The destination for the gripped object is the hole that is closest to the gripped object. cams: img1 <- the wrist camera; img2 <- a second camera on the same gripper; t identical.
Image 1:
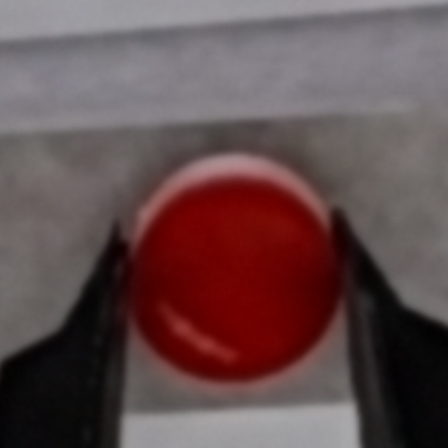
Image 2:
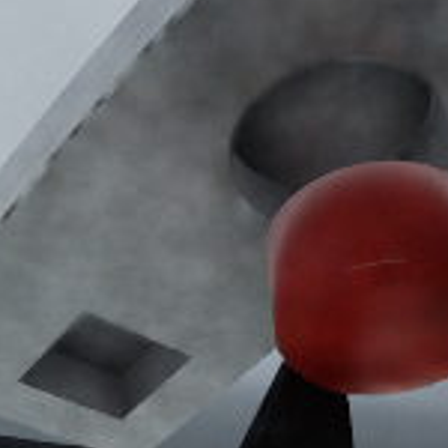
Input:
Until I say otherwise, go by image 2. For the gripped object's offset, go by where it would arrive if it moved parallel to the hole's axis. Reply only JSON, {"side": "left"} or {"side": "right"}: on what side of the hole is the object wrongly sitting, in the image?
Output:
{"side": "right"}
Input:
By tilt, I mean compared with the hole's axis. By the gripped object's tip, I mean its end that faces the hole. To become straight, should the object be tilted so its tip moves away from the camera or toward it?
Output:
It should be tilted so its tip moves away from the camera.
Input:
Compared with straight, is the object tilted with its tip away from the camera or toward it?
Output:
It's tilted with its tip toward the camera.
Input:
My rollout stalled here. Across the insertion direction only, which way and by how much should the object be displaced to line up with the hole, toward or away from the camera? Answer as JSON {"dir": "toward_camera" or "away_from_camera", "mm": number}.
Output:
{"dir": "toward_camera", "mm": 6.3}
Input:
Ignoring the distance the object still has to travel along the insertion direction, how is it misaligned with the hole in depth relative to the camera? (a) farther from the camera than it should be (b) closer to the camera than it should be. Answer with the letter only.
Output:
a
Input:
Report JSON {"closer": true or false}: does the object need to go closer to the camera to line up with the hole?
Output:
{"closer": true}
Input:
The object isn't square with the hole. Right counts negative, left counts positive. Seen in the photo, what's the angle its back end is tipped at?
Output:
5°
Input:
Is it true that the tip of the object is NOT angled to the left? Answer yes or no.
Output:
yes
